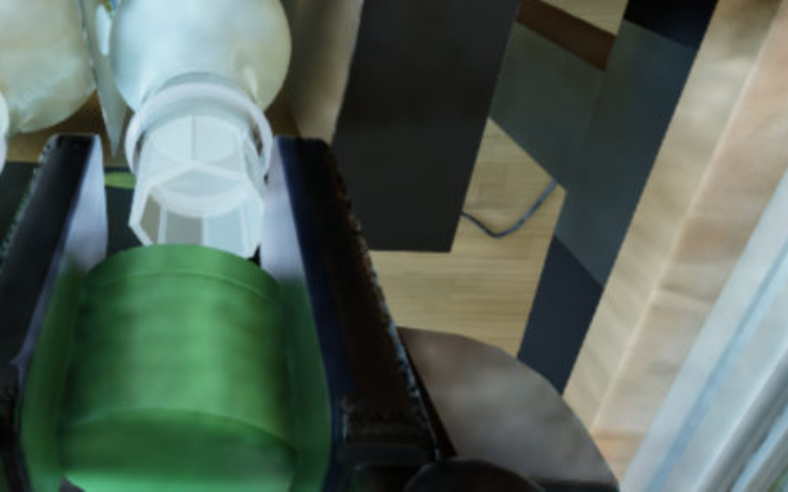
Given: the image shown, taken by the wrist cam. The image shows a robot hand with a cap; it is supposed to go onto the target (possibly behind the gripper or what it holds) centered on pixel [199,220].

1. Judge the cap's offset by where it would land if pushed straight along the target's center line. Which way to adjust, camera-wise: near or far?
Near.

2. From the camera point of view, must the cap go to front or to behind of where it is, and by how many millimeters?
To front, 2 mm

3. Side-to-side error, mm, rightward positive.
-2 mm

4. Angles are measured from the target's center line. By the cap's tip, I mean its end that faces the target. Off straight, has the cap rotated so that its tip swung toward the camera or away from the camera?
Toward the camera

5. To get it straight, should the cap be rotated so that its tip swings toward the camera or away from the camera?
Away from the camera
